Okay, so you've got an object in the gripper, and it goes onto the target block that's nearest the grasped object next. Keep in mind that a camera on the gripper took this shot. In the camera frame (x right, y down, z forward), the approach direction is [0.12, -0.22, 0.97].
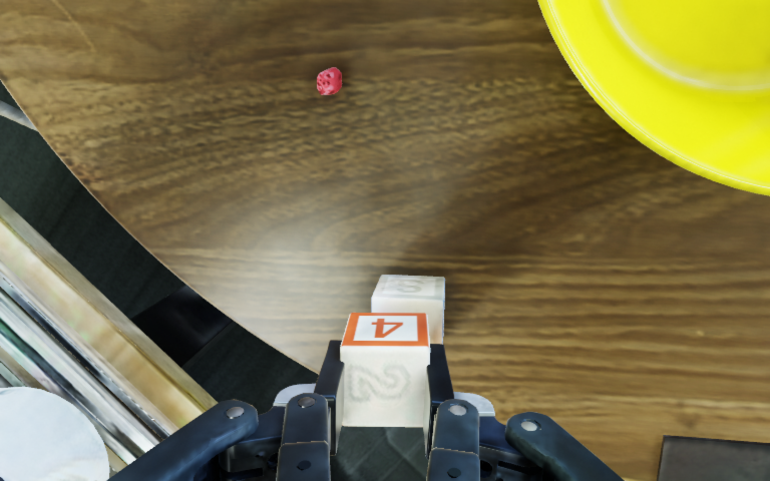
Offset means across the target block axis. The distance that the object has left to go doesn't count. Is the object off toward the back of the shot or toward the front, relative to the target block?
Toward the back

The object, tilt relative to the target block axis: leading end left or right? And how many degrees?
Left, 5 degrees

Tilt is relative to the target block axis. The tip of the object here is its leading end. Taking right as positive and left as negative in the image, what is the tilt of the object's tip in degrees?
-5°

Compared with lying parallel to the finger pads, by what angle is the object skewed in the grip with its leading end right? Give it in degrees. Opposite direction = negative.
0

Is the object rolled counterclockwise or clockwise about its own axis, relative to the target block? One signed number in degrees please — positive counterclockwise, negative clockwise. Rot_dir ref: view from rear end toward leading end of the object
0

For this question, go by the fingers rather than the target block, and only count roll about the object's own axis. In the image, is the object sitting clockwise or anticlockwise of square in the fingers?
anticlockwise

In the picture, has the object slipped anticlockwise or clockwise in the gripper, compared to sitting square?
anticlockwise

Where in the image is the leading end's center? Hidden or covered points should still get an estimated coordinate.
[388, 348]

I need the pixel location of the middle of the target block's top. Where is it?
[406, 332]

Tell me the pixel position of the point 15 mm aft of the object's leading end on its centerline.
[386, 366]

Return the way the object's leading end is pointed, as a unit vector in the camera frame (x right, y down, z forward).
[0.04, -0.24, 0.97]

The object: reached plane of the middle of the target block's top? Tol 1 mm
No

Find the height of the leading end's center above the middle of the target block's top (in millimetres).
6.3 mm

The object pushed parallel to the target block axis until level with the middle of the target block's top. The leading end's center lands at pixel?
[390, 341]

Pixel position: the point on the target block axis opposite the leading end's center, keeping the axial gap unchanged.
[405, 339]
